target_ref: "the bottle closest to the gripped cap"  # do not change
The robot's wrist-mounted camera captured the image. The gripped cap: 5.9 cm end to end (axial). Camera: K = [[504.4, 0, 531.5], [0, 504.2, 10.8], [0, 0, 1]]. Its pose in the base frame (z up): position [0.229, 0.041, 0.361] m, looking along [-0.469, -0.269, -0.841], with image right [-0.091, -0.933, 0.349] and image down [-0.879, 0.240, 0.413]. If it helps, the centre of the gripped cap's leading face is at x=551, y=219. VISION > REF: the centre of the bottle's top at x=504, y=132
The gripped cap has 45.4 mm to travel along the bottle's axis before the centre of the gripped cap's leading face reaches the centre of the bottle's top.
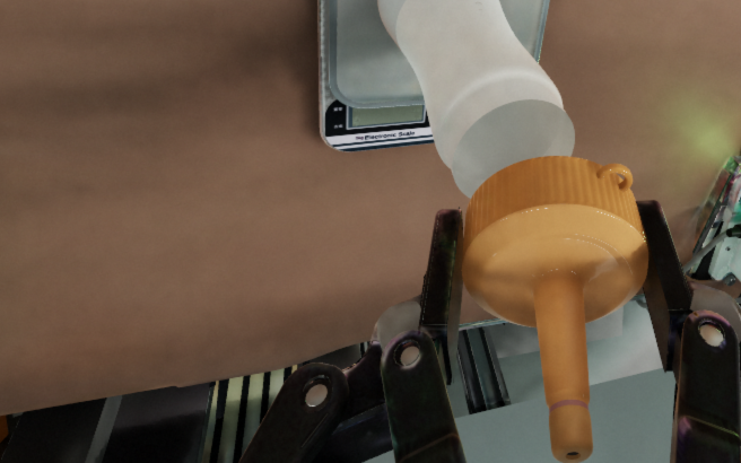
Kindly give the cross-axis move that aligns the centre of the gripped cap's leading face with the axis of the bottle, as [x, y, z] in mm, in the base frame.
[-0.3, 1.0, 0.0]

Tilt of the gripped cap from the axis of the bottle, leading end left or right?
right

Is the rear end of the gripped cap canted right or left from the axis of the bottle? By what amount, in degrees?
left, 17 degrees

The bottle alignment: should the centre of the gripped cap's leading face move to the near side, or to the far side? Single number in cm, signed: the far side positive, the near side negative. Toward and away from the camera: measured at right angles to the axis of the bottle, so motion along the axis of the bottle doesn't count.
0.01

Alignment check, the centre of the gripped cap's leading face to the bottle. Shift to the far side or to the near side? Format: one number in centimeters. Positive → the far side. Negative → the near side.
0.01
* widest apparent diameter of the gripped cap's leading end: 171 px
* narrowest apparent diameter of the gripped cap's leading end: 119 px

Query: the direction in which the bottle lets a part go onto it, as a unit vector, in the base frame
[0.00, 0.00, -1.00]
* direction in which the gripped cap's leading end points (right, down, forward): [-0.04, -0.46, 0.89]
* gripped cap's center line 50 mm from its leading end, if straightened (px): x=635, y=386
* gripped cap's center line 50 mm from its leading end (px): x=568, y=404
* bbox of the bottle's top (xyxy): [440, 76, 563, 182]

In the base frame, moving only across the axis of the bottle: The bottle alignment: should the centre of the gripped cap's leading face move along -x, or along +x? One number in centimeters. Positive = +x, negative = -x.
-0.03

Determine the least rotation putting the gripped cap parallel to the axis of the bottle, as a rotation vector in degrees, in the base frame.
[18, 0, 0]
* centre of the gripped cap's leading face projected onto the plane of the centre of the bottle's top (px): x=506, y=130
